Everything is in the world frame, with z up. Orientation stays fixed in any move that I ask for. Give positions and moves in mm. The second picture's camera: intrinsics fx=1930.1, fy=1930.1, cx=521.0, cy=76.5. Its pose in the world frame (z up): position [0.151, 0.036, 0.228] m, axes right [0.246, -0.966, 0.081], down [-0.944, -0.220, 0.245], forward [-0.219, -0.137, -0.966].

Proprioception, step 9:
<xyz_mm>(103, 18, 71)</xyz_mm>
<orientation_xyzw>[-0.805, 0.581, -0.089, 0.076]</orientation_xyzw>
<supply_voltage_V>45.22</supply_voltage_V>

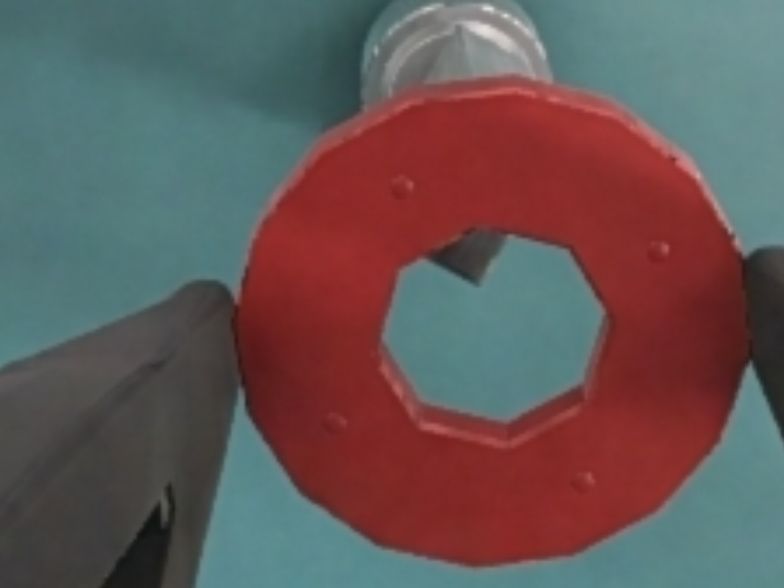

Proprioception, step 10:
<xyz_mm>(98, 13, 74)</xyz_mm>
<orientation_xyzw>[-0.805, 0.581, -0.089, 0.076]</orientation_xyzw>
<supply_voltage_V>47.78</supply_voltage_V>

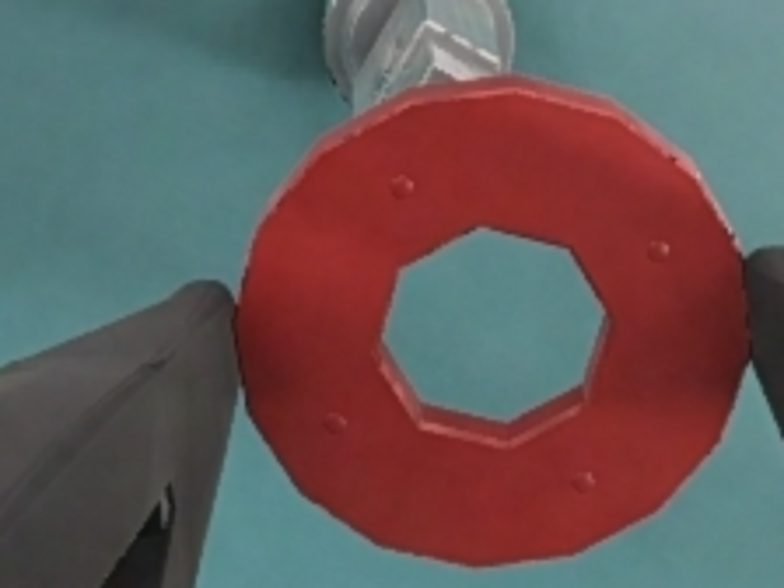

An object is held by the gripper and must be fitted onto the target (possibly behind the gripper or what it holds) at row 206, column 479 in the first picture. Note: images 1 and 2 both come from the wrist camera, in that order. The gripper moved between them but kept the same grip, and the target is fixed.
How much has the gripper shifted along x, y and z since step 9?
(-5, -5, 3)

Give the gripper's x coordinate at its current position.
98 mm

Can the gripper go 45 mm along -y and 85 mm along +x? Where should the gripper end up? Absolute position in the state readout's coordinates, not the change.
(183, -32, 74)
